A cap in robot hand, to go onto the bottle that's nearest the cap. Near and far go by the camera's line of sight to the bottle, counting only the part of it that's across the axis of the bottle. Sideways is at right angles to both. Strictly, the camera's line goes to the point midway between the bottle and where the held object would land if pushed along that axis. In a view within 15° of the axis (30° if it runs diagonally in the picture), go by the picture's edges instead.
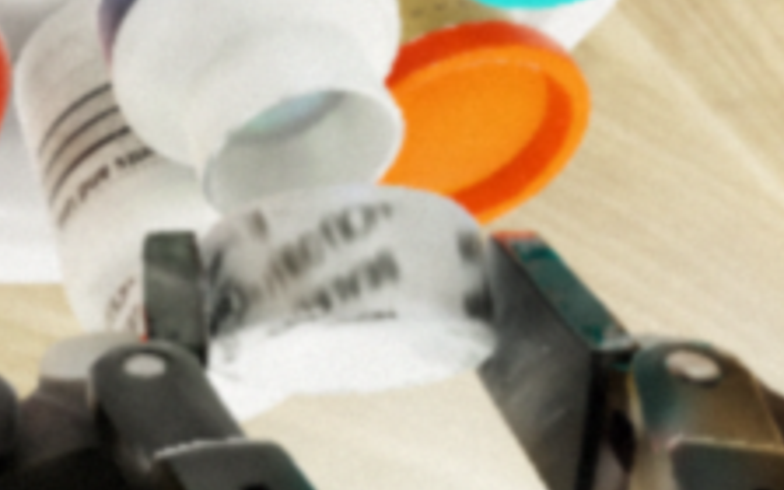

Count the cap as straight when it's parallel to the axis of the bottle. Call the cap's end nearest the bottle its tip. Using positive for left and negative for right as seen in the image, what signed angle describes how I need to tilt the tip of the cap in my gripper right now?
17°

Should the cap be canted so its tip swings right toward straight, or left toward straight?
Left

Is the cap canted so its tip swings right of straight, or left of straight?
Right

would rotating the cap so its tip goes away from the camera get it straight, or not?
yes

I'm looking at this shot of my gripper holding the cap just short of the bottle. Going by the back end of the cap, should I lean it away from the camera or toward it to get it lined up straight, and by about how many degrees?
Toward the camera, 11°

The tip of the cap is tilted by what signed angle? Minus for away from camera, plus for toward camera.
+11°
